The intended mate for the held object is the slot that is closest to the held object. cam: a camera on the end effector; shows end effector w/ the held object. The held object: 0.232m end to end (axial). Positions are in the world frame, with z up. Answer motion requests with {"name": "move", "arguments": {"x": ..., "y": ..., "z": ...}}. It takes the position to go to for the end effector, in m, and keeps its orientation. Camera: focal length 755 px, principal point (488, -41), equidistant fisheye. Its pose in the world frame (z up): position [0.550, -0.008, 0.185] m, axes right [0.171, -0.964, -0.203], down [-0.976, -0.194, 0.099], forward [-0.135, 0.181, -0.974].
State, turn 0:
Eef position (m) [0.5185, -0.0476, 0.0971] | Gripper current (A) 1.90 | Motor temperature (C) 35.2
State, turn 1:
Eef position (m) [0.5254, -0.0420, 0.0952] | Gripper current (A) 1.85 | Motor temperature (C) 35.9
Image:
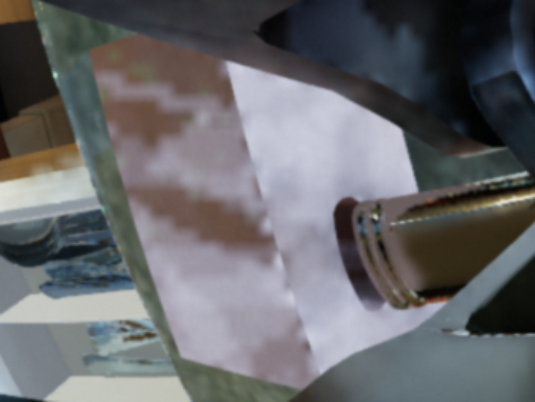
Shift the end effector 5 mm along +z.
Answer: {"name": "move", "arguments": {"x": 0.5254, "y": -0.0420, "z": 0.1002}}

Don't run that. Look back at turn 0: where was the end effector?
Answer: [0.5185, -0.0476, 0.0971]

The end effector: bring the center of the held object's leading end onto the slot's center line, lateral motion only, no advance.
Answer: {"name": "move", "arguments": {"x": 0.5256, "y": -0.0420, "z": 0.0948}}
